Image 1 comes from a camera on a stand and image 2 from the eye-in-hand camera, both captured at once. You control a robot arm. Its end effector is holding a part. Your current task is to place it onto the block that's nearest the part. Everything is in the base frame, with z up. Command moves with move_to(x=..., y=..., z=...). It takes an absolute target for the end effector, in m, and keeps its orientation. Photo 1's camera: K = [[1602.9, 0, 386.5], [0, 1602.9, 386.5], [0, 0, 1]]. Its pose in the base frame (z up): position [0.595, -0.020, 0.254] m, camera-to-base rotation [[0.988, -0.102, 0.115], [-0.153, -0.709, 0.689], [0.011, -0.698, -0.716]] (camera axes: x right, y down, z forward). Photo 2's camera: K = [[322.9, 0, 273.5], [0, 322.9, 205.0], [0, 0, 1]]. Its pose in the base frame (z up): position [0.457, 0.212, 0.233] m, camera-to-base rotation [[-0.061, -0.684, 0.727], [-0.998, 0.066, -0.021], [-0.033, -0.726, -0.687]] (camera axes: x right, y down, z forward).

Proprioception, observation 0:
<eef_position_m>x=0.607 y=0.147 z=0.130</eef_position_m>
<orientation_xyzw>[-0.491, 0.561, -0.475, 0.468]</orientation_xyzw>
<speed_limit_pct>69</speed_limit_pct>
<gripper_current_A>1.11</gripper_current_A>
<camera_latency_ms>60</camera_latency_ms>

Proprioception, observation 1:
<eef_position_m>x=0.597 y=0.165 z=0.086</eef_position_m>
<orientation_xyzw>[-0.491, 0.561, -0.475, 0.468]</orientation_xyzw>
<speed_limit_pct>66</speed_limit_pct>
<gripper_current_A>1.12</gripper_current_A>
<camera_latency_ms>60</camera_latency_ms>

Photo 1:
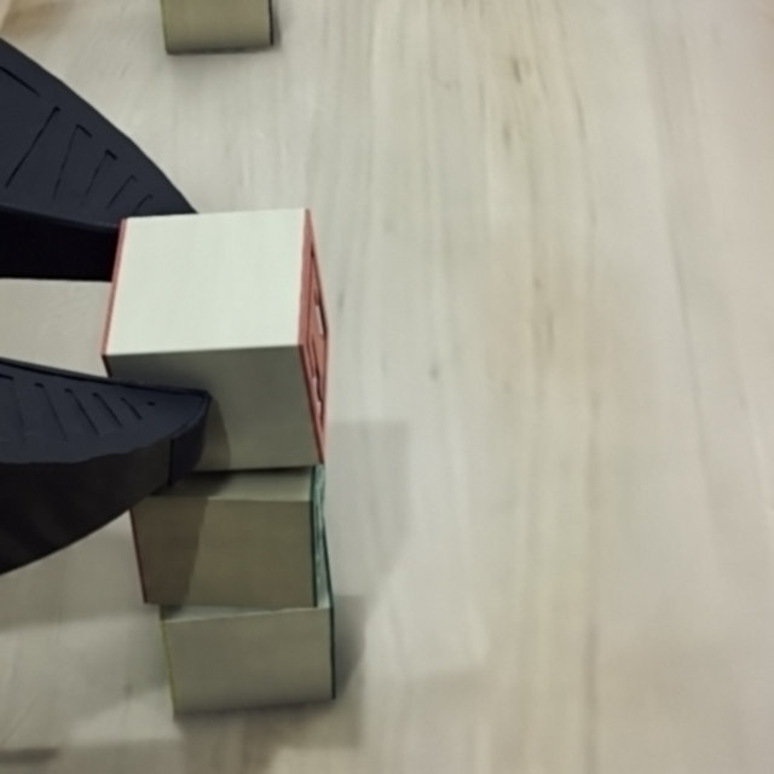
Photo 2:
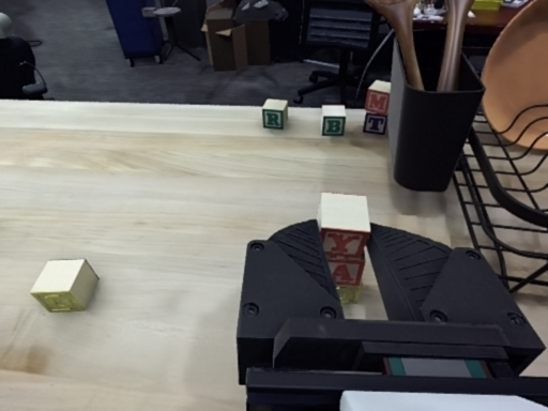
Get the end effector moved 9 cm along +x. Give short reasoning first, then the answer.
Now at x=0.597 y=0.165 z=0.086
Move by x=0.090 y=0.000 z=0.000
x: 0.597 + 0.090 = 0.687
y: 0.165 + 0.000 = 0.165
z: 0.086 + 0.000 = 0.086
So: move_to(x=0.687, y=0.165, z=0.086)
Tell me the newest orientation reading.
[-0.491, 0.561, -0.475, 0.468]
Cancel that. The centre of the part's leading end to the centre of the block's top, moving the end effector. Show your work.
Now at x=0.597 y=0.165 z=0.086
Move by x=-0.002 y=-0.004 z=-0.003
x: 0.597 - 0.002 = 0.595
y: 0.165 - 0.004 = 0.161
z: 0.086 - 0.003 = 0.083
So: move_to(x=0.595, y=0.161, z=0.083)
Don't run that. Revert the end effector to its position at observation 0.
move_to(x=0.607, y=0.147, z=0.130)
